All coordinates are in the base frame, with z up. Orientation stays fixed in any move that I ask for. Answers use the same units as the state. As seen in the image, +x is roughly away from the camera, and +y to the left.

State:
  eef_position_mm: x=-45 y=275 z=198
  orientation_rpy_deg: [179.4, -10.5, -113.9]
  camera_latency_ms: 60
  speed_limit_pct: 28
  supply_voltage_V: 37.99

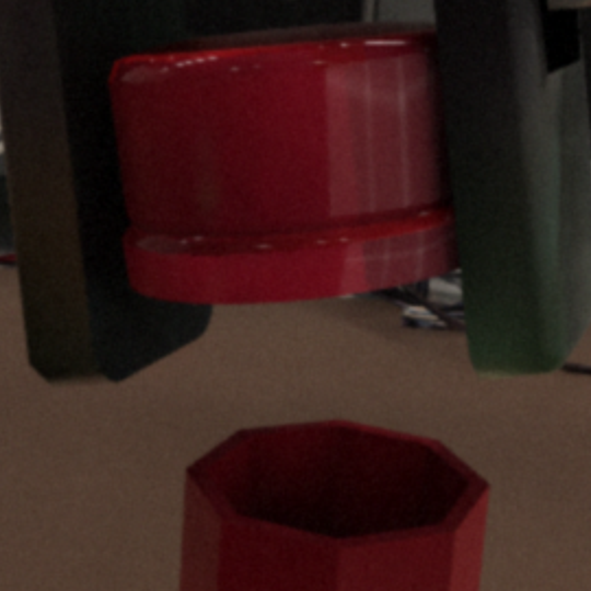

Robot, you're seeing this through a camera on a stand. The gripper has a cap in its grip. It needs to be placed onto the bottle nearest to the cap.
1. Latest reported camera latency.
60 ms
